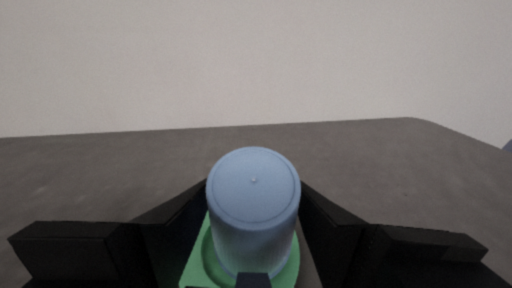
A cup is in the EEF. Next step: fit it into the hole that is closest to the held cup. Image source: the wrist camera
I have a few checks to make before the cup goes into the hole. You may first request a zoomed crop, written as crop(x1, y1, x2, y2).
crop(110, 28, 370, 288)
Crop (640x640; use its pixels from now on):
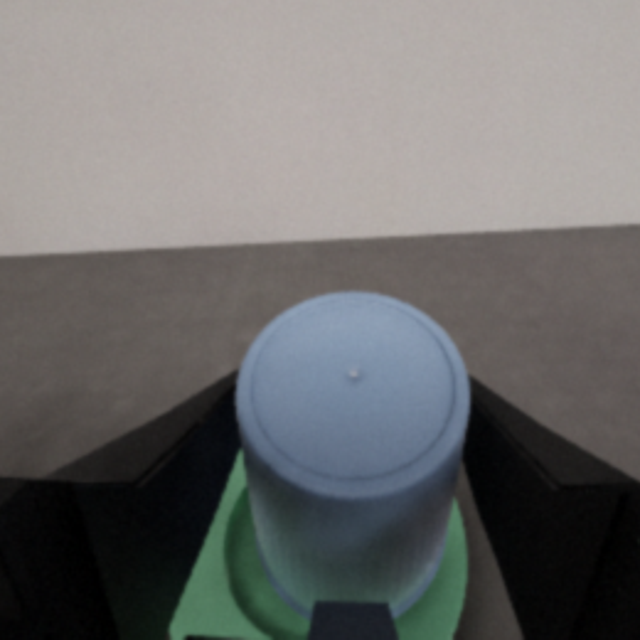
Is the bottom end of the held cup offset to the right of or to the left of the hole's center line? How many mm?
14.3 mm right
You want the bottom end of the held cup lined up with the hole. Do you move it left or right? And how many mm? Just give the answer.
14.3 mm left
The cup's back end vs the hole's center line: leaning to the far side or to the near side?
near side
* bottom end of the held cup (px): [351, 504]
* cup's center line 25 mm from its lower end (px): [351, 484]
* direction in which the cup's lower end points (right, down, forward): [-0.02, 0.71, 0.71]
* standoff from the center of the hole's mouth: 16.5 mm
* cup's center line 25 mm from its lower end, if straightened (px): [351, 471]
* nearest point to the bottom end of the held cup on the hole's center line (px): [319, 505]
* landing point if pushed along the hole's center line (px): [351, 523]
